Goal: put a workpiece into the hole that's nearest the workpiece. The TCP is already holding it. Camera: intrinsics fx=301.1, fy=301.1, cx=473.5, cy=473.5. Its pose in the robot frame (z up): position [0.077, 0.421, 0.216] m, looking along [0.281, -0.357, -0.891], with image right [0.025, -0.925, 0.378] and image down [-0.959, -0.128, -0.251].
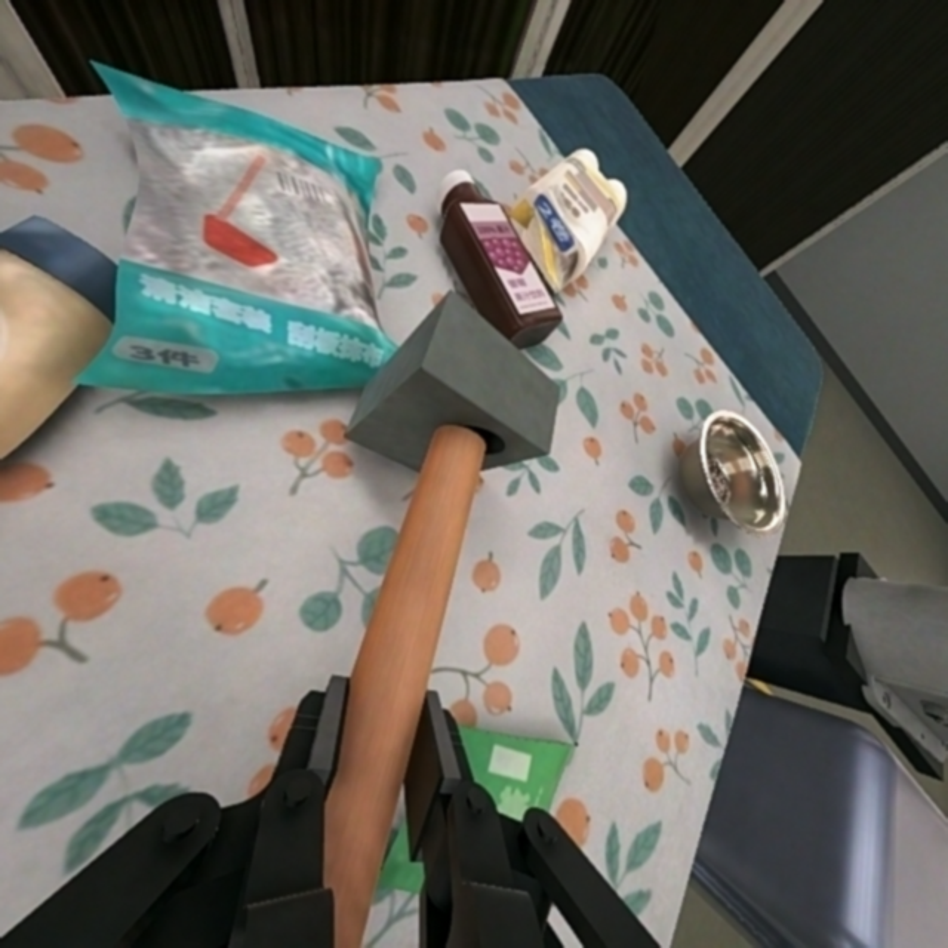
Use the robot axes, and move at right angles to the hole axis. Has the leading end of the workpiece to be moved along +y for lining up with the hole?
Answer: no

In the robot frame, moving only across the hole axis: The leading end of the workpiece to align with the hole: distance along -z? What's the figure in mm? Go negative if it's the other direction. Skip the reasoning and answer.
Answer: -1.8

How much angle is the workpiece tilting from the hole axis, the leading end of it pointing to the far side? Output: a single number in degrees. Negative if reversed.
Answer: 2

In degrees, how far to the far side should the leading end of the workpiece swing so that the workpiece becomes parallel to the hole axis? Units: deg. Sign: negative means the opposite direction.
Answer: -2

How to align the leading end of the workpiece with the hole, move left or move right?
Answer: right

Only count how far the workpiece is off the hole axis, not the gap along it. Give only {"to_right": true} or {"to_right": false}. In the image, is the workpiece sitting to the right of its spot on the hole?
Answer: {"to_right": false}

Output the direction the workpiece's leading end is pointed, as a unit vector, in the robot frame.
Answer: [0.97, -0.24, -0.03]

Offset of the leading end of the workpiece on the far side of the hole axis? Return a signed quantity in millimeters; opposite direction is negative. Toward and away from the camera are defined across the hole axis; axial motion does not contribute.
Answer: -0.4

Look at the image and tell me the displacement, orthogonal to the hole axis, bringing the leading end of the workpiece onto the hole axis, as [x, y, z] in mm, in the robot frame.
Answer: [-1.9, -8.1, 1.8]

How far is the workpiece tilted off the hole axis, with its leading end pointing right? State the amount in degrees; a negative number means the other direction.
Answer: 0
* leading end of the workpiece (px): (460, 439)
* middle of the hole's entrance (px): (477, 441)
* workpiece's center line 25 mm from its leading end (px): (447, 485)
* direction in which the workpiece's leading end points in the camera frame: [0.23, -0.89, 0.39]
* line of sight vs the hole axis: 63°
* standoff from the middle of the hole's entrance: 1.9 mm
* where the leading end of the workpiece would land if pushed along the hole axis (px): (461, 436)
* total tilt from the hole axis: 2°
